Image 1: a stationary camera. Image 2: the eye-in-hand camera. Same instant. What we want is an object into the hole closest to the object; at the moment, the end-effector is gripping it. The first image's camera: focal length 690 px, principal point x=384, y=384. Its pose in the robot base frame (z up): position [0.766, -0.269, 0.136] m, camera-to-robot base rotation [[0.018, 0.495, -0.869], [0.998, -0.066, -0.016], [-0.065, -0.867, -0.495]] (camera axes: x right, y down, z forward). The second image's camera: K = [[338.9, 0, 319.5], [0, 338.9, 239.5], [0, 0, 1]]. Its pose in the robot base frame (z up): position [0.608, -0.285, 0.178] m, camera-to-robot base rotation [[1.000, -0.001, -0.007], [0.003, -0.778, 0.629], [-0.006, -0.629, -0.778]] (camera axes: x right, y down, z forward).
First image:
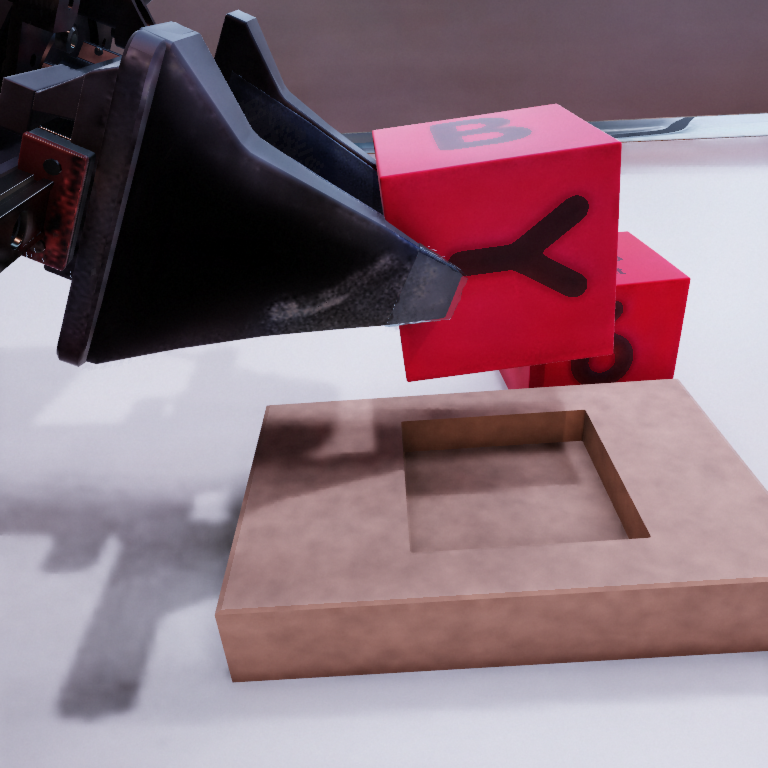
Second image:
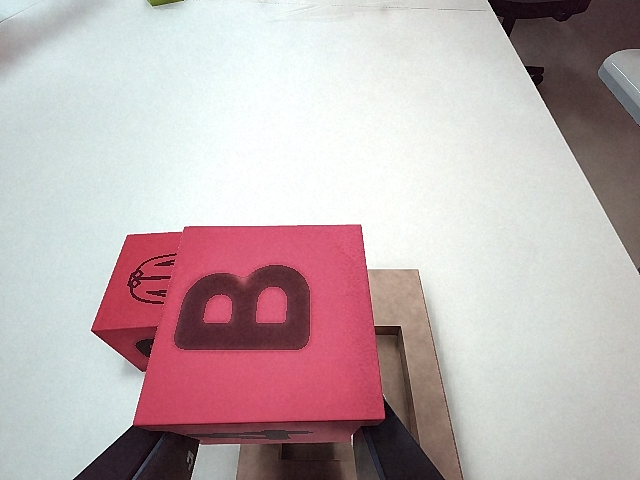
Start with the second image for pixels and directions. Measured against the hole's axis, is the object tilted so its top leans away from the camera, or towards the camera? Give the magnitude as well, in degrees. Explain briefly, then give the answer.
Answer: If it were straight, the object would be seen about 20° from end-on
It's seen about 16° from end-on
Its top leans 20 - 16 = 4° towards the camera, so its leading end points away from the camera
=> 4° towards
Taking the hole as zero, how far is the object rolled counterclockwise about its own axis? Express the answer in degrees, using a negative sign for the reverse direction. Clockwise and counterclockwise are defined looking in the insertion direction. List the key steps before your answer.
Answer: Across its leading end, its midline runs from x=213, y=364 to x=353, y=361
Matched to the hole, that would run from x=213, y=362 to x=353, y=363
So it's rolled about 1° counterclockwise
=> 1
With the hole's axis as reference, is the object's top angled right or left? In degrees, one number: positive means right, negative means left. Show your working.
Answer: Leading end at x=283, y=363
50 mm back along its center line: x=267, y=305
If it were straight, that would be at x=265, y=293
The difference has a component of 2.5 px right
At about 4.07 px/mm, that's 2.5 / 4.07 = 0.6 mm
Its top leans asin(0.6 / 50) = 1° that way, so its leading end points left
=> 1
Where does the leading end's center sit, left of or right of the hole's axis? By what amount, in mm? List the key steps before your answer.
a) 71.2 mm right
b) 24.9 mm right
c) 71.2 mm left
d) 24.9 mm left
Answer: Leading end at x=283, y=363, hole at x=346, y=385
Gap along the axis ≈ 31.7 mm
Pushed straight in, it lands at x=290, y=388
Its miss has a component of 56.7 px left
Scale that way ≈ 2.28 px/mm
Offset = 56.7 / 2.28 = 24.9 mm
=> d
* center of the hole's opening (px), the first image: x=509, y=471
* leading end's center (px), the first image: x=491, y=324
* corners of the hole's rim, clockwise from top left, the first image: x=400, y=421, x=585, y=409, x=651, y=537, x=410, y=552
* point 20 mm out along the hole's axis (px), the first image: x=511, y=407
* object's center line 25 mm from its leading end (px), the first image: x=486, y=236
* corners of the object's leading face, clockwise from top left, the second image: x=223, y=300, x=348, y=298, x=359, y=441, x=200, y=445
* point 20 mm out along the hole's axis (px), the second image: x=349, y=370
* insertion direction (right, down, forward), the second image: [0.01, 0.63, 0.78]
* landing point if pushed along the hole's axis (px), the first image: x=489, y=421
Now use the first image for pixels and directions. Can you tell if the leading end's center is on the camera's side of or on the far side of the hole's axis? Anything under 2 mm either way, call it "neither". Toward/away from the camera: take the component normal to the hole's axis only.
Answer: far side
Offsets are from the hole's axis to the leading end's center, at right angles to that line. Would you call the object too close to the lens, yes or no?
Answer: No
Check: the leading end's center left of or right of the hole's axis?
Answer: left
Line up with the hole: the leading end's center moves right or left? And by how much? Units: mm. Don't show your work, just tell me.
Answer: 5.6 mm right
